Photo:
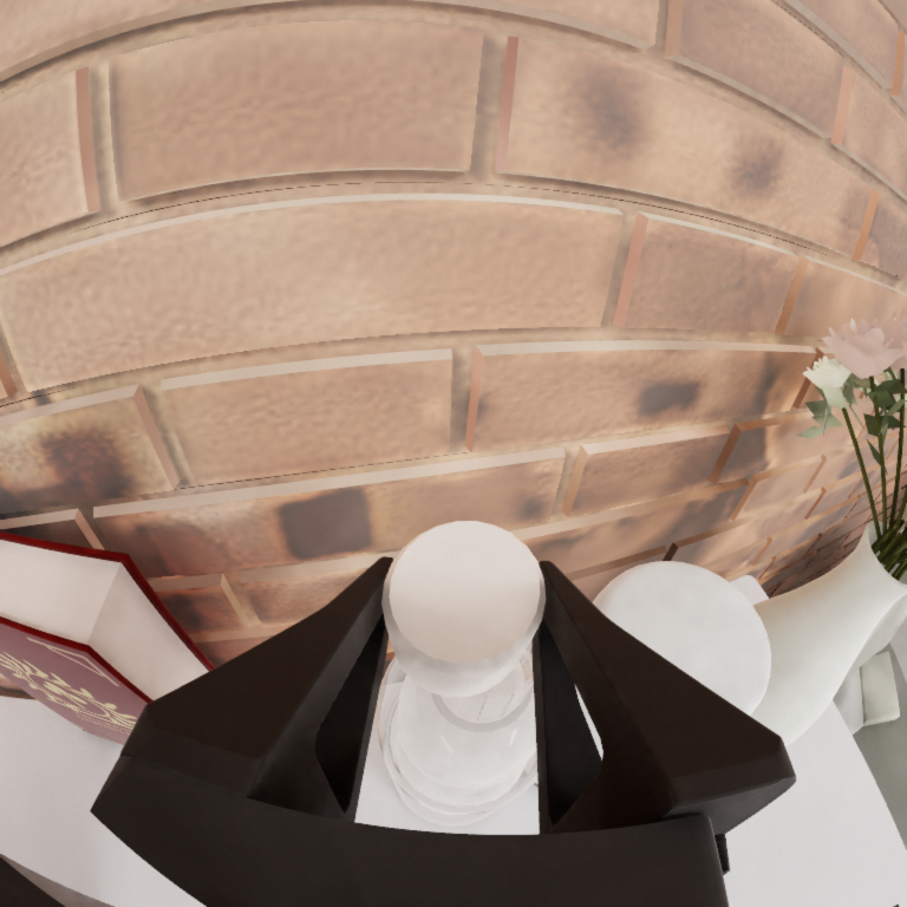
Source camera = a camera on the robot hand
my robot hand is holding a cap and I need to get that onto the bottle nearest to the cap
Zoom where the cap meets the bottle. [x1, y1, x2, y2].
[350, 510, 630, 790]
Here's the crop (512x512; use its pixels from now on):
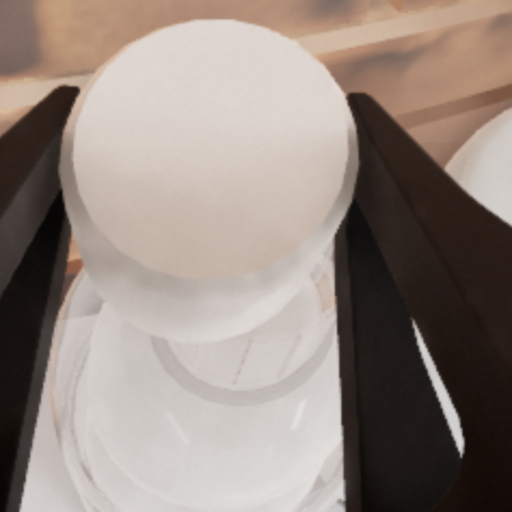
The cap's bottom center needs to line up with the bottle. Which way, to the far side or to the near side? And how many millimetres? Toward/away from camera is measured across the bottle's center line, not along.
Far side, 5 mm
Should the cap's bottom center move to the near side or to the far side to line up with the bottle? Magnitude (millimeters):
Far side, 5 mm
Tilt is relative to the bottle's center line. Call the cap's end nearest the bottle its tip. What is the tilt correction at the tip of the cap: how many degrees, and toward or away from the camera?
10° toward the camera
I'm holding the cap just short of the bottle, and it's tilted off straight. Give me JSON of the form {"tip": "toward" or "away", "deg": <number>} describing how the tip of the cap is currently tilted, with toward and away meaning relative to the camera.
{"tip": "away", "deg": 10}
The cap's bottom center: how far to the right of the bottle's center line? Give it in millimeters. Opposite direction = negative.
-10
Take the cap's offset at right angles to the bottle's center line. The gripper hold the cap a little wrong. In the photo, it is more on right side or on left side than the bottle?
Left side
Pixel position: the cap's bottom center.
(201, 219)
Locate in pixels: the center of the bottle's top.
(260, 256)
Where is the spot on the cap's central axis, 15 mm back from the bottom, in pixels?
(205, 185)
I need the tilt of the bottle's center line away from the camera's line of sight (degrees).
26°
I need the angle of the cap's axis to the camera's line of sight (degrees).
18°
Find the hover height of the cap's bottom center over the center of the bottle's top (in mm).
18 mm
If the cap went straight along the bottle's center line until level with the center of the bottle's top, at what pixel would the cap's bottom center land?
(193, 269)
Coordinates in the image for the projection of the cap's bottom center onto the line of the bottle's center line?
(276, 205)
